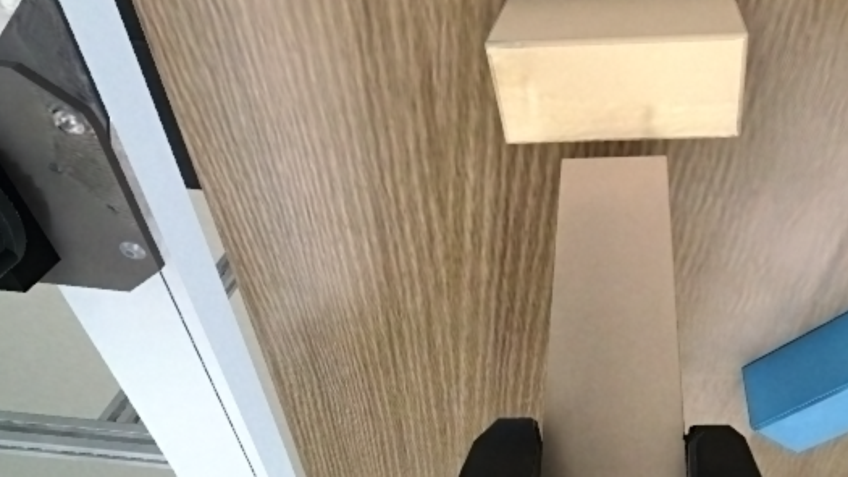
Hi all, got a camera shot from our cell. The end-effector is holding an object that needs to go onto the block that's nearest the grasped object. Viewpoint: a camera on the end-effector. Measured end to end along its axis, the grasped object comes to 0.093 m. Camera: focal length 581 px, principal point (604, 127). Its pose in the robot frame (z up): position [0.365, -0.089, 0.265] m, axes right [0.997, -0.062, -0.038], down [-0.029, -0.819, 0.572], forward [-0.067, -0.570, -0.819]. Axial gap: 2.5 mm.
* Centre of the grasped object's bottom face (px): (615, 178)
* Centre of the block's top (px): (617, 93)
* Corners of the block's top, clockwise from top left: (482, 43), (750, 33), (741, 139), (503, 146)
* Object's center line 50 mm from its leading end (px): (614, 363)
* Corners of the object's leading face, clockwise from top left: (561, 157), (666, 154), (666, 197), (570, 200)
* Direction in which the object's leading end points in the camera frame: [0.02, -0.73, 0.68]
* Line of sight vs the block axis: 32°
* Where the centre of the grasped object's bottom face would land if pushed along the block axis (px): (616, 172)
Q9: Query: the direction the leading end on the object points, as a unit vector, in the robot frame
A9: [0.00, 0.21, -0.98]
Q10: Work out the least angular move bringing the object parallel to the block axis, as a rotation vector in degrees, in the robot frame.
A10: [-12, 0, 0]
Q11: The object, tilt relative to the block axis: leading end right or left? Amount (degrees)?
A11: Left, 1°
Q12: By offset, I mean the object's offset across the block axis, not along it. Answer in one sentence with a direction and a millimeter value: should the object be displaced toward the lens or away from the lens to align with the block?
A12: It should be displaced 25.4 mm toward the lens.
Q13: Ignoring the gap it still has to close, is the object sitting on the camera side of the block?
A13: No
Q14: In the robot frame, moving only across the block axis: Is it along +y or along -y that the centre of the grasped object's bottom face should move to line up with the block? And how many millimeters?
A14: +y, 25.4 mm
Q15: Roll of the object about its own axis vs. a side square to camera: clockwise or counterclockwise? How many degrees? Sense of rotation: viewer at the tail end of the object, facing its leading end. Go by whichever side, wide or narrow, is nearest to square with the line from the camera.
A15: Counterclockwise, 4°
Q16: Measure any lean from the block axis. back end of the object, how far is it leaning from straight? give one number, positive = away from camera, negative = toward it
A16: +12°
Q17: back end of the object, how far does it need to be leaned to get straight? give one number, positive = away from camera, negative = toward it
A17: -12°
